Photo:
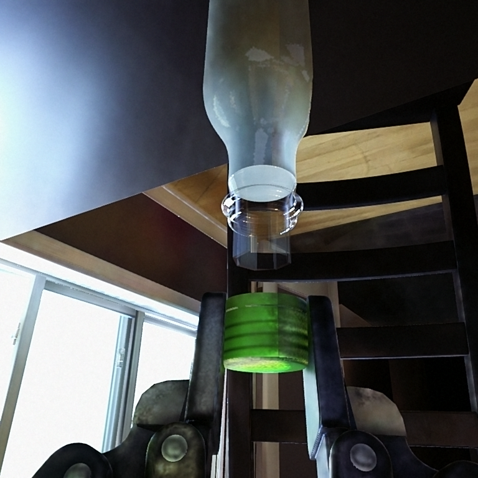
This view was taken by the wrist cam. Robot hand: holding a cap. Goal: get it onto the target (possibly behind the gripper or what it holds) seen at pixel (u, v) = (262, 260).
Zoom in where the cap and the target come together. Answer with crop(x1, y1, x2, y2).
crop(130, 150, 400, 420)
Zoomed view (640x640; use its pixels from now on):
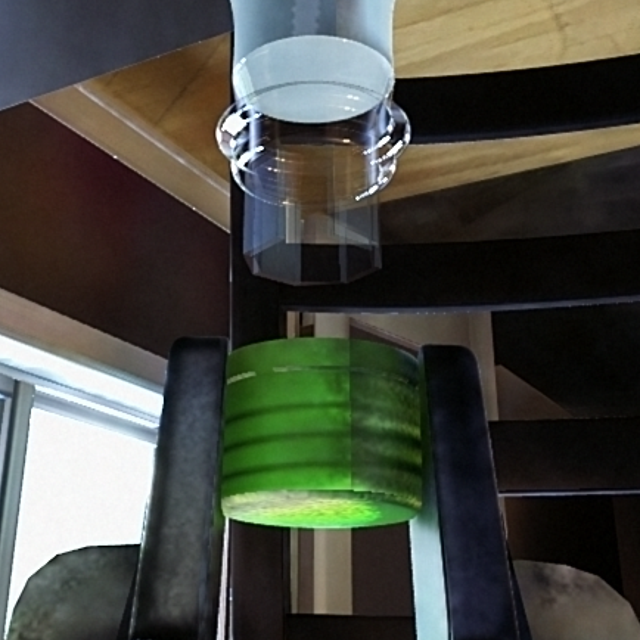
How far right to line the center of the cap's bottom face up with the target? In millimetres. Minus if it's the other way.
-0.6
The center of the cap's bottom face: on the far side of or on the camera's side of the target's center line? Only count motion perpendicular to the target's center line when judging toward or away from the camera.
Camera's side
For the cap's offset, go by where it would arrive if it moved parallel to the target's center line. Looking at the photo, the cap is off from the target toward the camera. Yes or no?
Yes
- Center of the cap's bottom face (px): (318, 368)
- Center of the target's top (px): (313, 261)
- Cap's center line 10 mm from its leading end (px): (319, 448)
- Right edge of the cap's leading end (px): (422, 369)
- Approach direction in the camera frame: [0.02, -0.91, 0.42]
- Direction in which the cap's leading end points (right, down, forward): [0.02, -0.90, 0.43]
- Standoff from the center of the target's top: 19.0 mm
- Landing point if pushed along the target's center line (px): (317, 230)
